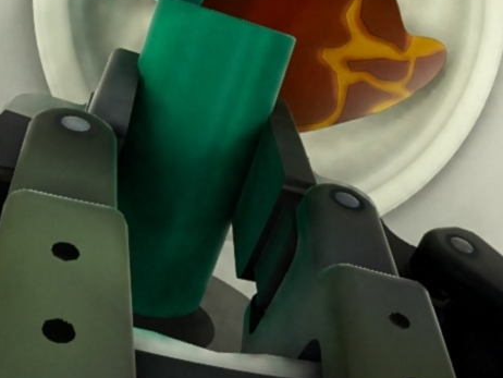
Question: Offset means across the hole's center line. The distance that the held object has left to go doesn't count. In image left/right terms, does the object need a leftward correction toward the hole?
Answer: No

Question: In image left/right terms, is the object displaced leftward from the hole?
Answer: Yes

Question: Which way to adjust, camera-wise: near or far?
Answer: Far.

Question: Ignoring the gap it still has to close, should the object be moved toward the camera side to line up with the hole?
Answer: No

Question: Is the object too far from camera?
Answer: No
